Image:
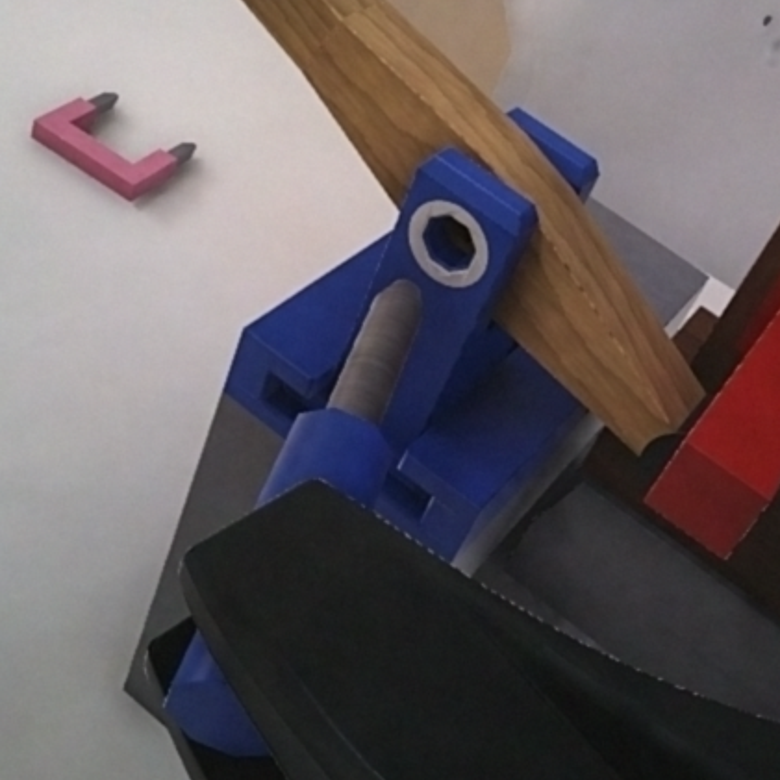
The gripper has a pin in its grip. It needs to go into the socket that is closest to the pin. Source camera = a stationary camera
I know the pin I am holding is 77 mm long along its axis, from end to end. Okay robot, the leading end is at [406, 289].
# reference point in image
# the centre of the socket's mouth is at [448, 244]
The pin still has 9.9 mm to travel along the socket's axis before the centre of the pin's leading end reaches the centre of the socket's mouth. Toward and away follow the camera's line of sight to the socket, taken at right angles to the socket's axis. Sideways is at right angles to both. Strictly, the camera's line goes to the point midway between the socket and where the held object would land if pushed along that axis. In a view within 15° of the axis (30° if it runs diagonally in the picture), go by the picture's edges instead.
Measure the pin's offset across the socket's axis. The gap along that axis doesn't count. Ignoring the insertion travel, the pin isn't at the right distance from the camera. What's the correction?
Bring it closer to the camera.
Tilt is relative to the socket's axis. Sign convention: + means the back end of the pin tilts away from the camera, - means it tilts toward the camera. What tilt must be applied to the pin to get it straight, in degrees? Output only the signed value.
+5
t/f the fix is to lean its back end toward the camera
false
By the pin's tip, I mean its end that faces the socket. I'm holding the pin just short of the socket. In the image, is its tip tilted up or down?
Up
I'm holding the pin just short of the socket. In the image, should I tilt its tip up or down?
Down
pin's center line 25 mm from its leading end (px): [360, 398]
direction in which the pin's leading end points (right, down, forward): [0.22, -0.61, 0.76]
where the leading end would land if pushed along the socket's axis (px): [440, 265]
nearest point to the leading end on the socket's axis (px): [414, 268]
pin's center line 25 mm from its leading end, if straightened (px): [309, 361]
